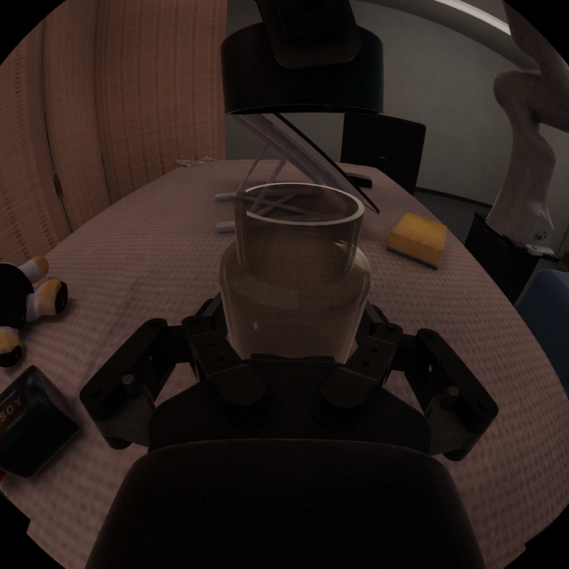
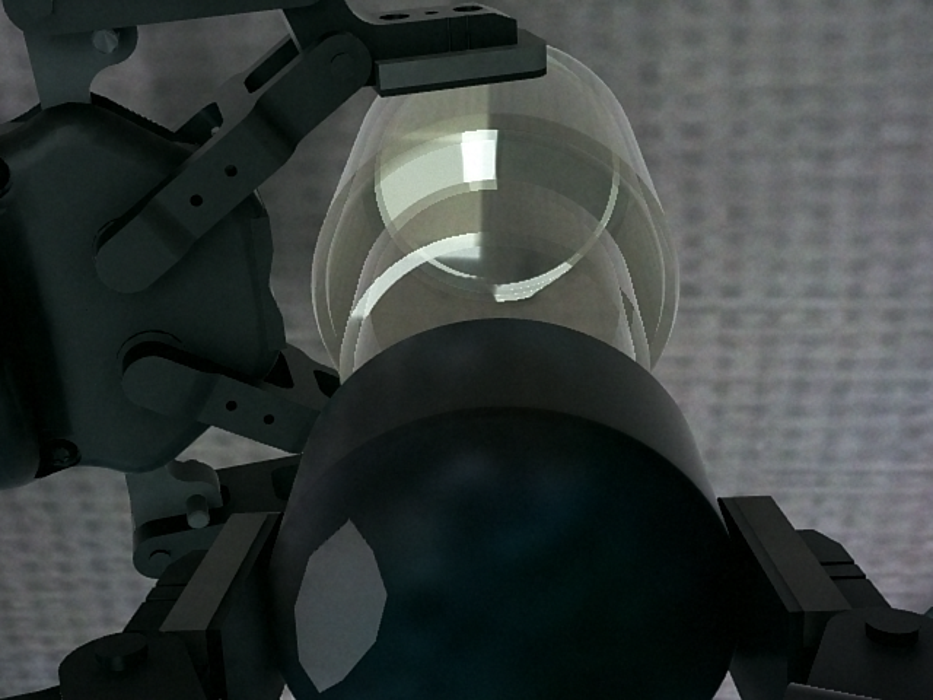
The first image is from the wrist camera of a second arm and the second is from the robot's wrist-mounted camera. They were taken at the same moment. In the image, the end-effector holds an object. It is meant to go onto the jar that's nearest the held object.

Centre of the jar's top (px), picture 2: (494, 377)
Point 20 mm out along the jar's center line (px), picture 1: (301, 152)
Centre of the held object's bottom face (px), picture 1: (304, 109)
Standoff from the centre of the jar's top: 37.7 mm
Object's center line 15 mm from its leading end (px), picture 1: (303, 73)
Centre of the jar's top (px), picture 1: (299, 198)
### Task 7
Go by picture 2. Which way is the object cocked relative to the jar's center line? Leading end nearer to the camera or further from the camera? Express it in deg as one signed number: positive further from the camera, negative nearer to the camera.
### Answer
4
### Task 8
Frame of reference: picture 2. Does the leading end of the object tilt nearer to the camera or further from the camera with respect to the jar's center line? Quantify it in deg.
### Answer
Further, 4°
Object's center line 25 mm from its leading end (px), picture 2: (502, 609)
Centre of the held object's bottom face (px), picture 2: (500, 503)
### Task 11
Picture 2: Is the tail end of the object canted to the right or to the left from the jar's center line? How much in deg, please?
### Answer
0°
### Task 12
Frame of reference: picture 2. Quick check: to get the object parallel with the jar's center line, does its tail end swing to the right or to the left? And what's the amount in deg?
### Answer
0°
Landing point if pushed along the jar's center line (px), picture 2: (499, 378)
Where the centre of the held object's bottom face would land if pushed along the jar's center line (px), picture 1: (300, 198)
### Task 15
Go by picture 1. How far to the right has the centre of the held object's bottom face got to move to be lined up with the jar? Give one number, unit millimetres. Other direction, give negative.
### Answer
-0.4
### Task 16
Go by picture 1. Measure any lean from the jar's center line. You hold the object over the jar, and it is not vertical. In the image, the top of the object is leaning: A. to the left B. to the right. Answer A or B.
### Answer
A
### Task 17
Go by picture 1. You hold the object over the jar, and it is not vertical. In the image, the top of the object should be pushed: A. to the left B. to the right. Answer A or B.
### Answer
B
